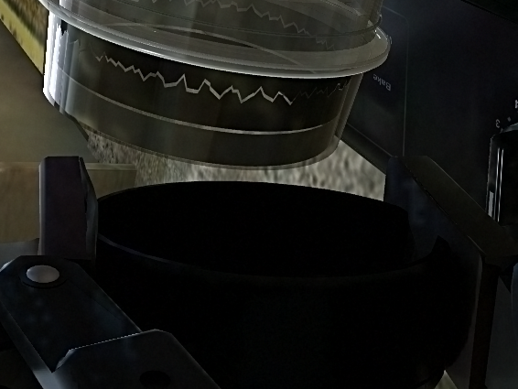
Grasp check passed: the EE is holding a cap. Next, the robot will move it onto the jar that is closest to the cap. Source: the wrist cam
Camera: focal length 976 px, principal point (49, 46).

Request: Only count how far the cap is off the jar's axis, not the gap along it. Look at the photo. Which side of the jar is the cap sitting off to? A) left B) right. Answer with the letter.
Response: B
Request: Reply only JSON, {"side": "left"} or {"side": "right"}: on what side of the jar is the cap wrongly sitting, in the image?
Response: {"side": "right"}
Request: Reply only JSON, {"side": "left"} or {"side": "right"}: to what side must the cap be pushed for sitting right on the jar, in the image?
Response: {"side": "left"}
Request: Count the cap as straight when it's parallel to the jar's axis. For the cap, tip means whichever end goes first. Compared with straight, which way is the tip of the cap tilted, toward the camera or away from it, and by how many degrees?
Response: Away from the camera, 11°
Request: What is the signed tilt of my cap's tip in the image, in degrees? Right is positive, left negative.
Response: -11°
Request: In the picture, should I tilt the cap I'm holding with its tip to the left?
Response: No
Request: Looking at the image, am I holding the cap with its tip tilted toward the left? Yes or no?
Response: Yes
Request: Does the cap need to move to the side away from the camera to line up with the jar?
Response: Yes
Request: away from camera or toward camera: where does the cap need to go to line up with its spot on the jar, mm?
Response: away from camera, 12.6 mm
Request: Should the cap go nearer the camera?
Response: No
